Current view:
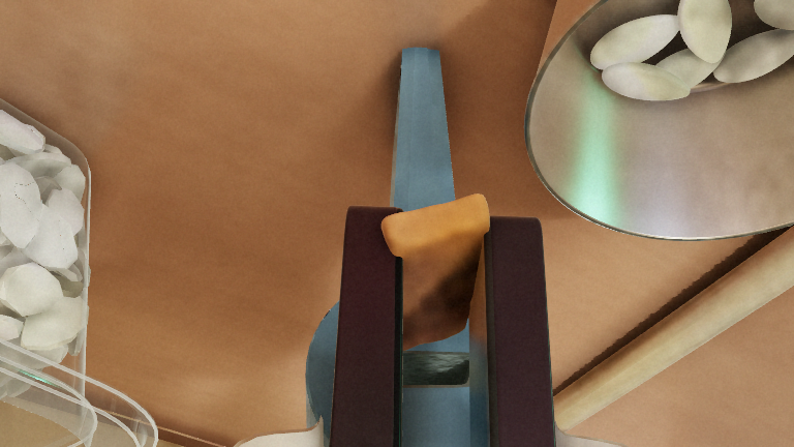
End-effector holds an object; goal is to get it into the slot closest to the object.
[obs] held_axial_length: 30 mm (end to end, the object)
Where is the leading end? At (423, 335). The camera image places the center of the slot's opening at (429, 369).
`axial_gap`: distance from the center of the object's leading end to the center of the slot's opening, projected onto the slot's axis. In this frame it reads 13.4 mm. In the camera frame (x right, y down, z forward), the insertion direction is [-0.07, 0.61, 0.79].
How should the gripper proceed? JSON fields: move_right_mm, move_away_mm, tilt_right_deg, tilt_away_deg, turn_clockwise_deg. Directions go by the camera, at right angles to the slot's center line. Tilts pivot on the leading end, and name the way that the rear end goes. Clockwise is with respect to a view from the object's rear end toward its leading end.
{"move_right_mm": 1.7, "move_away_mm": 2.4, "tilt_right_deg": 1, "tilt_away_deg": 4, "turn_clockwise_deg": 0}

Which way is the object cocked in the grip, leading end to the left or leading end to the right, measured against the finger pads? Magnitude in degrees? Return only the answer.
left, 0.6°
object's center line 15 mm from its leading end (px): (430, 281)
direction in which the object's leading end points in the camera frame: [-0.04, 0.55, 0.83]
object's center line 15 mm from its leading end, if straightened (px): (434, 273)
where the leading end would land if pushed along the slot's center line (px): (415, 381)
